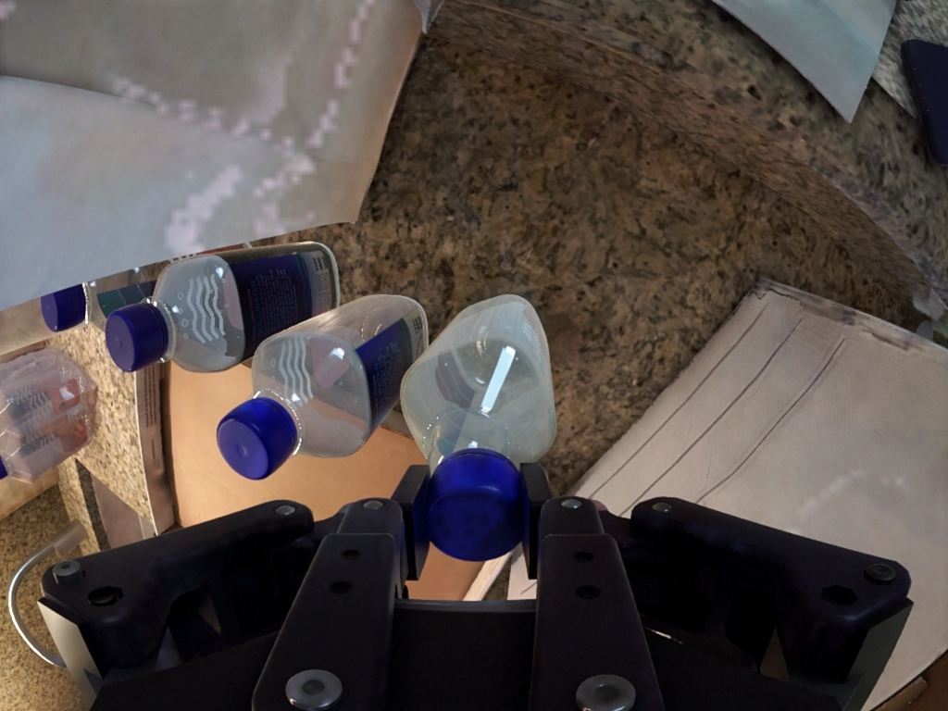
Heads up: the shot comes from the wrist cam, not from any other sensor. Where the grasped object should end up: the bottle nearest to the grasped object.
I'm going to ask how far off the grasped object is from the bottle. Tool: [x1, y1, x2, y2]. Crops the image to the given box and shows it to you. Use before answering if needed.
[390, 380, 590, 580]
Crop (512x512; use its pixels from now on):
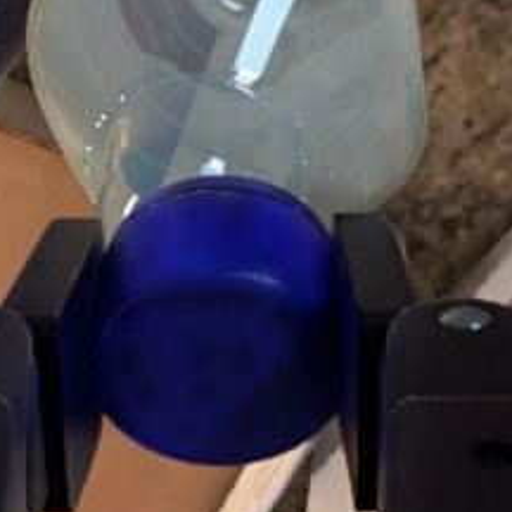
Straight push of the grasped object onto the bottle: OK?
No. Swing the grasped object's rear end 7 deg to the left, pivoting on its leading end. Move the grasped object 6.7 mm to the left and 2.4 mm away from the viewer. Then slide it straight on.
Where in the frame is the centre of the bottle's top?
(172, 247)
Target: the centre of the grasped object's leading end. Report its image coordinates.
(221, 269)
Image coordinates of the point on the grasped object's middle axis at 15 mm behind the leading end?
(220, 344)
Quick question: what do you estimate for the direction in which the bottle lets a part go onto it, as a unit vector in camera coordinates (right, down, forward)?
[0.14, -0.29, 0.95]
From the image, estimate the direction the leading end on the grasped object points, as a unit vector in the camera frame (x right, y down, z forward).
[0.02, -0.30, 0.95]
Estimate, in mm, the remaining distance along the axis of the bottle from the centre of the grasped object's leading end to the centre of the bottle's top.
5.1 mm
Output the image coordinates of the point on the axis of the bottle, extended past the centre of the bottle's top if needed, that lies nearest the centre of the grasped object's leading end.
(165, 269)
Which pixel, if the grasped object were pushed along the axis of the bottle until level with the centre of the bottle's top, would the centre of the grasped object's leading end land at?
(227, 246)
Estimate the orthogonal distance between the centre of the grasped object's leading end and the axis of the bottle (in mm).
7.2
